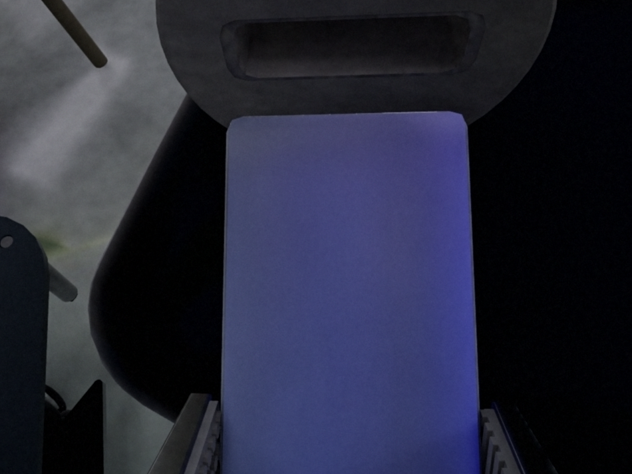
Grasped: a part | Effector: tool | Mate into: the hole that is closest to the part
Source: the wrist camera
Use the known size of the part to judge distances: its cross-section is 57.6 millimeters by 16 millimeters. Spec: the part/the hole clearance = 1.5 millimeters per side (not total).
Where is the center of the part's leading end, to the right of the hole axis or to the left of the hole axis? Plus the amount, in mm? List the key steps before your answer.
Leading end at [344, 119], hole at [349, 48]
Gap along the axis ≈ 21.9 mm
Pushed straight in, it lands at [343, 55]
Its miss has a component of 6.5 px to the left
Scale that way ≈ 3.78 px/mm
Offset = 6.5 / 3.78 = 1.7 mm
So: 1.7 mm left
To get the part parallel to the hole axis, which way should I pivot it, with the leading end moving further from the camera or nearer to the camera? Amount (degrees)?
21° further
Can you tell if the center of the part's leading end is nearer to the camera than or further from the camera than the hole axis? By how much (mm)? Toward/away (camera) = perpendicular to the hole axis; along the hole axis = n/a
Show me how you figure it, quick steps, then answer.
Leading end at [344, 119], hole at [349, 48]
Gap along the axis ≈ 21.9 mm
Pushed straight in, it lands at [343, 55]
Its miss has a component of 6.6 px further from the camera
Scale that way ≈ 2.9 px/mm
Offset = 6.6 / 2.9 = 2.3 mm
So: 2.3 mm further
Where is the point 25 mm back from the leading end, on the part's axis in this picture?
[345, 219]
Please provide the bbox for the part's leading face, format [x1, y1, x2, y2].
[228, 106, 465, 130]
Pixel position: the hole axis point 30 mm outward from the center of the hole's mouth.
[351, 139]
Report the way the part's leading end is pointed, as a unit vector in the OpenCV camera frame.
[0.00, -0.99, 0.13]
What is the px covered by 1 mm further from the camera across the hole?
2.9
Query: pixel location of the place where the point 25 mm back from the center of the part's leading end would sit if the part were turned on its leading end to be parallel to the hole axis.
[345, 205]
